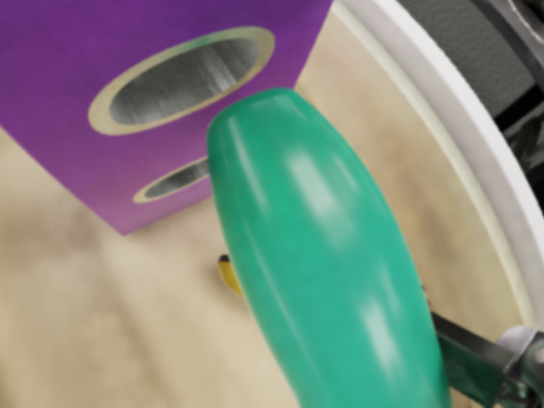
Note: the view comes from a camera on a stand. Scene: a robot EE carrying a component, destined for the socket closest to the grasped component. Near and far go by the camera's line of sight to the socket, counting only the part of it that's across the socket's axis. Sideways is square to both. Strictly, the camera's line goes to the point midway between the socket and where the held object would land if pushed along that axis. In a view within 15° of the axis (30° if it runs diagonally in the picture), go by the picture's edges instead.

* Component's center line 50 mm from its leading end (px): [329, 272]
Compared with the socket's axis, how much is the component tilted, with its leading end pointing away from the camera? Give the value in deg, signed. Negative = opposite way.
-9
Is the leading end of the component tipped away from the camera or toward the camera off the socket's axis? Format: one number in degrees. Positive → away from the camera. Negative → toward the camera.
-9
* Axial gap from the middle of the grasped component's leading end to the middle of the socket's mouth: 10.4 mm
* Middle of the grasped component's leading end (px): [246, 101]
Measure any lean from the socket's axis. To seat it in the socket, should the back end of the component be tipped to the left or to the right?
right
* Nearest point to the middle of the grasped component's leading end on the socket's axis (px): [206, 114]
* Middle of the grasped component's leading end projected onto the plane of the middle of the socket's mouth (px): [227, 73]
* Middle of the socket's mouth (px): [188, 83]
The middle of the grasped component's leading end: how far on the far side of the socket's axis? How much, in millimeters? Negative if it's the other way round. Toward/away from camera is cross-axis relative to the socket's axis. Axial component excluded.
6.8
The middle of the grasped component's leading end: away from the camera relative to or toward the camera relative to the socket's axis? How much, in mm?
Away, 6.8 mm
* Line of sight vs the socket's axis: 59°
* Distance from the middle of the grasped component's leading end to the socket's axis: 12.4 mm
